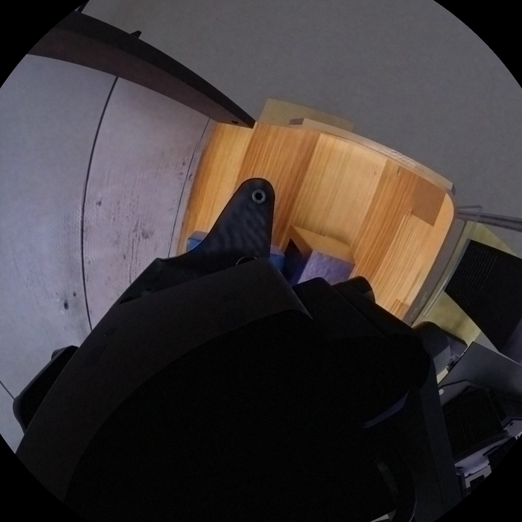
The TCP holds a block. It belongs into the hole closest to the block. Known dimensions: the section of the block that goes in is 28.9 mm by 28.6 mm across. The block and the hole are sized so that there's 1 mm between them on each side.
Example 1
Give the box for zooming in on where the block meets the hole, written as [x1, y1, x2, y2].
[230, 230, 340, 340]
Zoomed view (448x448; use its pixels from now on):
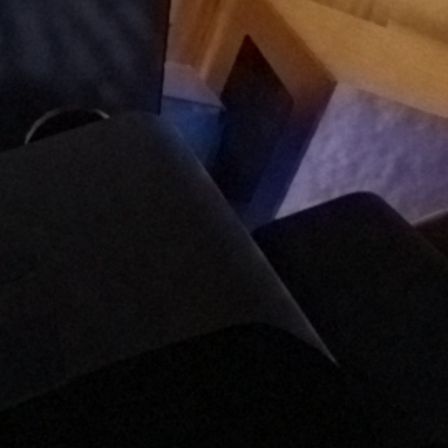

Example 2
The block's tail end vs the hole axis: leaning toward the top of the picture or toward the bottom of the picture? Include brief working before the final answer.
Leading end at [190, 165]
10 mm back along its center line: [133, 154]
If it were straight, that would be at [135, 149]
The difference has a component of 4.9 px toward the bottom of the picture
At about 5.97 px/mm, that's 4.9 / 5.97 = 0.8 mm
Its tail end leans asin(0.8 / 10) = 5° that way, so its leading end points toward the top of the picture
=> down

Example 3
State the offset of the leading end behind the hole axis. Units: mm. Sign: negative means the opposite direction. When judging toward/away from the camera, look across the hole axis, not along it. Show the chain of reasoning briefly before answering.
Leading end at [190, 165], hole at [232, 149]
Gap along the axis ≈ 2.7 mm
Pushed straight in, it lands at [204, 169]
Its miss has a component of 21.0 px away from the viewer
Scale that way ≈ 1.97 px/mm
Offset = 21.0 / 1.97 = 10.7 mm
=> 10.7

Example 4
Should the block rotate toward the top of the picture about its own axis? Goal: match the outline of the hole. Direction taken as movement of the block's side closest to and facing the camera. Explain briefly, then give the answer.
Across its leading end, its midline runs from [169, 240] to [212, 85]
Matched to the hole, that would run from [167, 235] to [214, 89]
So it's rolled about 7° toward the top of the picture
=> no
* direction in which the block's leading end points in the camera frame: [0.96, 0.19, 0.20]
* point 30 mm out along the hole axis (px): [51, 97]
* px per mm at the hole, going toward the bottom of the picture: 6.3
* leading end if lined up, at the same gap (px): [216, 144]
